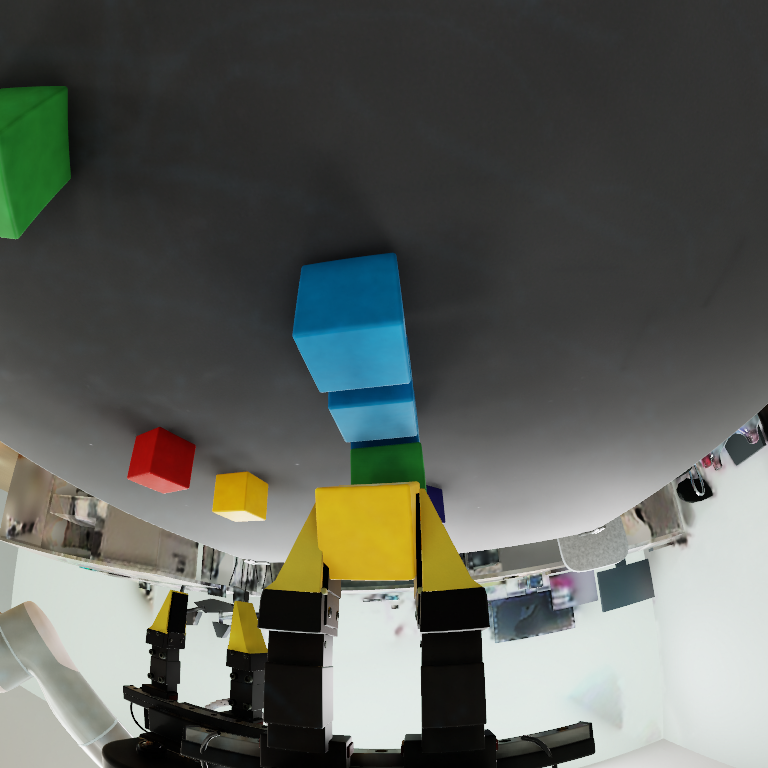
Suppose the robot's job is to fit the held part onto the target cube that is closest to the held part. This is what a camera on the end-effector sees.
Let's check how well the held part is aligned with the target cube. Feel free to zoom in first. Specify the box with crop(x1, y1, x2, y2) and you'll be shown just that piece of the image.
crop(220, 380, 470, 630)
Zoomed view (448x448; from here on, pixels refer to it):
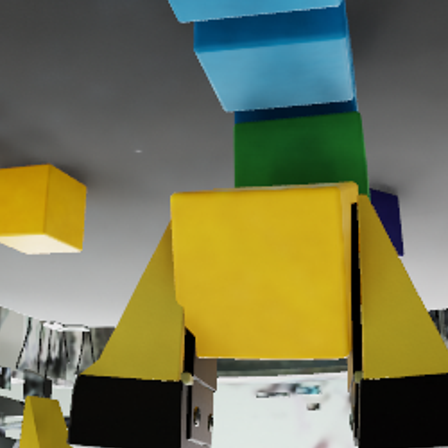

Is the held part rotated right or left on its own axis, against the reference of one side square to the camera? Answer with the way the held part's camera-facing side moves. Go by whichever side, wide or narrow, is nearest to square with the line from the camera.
left

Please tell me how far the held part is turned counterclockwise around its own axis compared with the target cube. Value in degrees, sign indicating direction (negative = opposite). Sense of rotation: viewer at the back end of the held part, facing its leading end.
+5

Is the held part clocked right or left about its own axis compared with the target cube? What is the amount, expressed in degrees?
left, 5°

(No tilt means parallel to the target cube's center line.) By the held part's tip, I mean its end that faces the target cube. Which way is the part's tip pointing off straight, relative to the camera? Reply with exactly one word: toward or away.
toward

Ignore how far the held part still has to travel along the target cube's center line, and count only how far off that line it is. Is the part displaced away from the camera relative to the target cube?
No

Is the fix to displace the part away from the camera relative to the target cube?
Yes

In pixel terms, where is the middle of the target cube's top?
[279, 78]

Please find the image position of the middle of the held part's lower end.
[270, 187]

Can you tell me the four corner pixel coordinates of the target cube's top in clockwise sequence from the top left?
[191, 50], [348, 34], [355, 101], [223, 114]

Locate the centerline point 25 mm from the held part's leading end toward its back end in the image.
[278, 316]

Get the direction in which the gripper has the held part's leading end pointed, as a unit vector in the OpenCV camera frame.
[-0.06, -0.97, 0.23]

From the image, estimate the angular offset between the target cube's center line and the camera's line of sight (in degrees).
63°

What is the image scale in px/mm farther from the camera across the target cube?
2.2

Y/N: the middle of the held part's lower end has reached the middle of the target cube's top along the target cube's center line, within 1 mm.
no

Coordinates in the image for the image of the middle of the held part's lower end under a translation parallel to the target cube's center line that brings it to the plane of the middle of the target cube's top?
[266, 72]

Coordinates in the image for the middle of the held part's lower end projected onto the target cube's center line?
[284, 192]
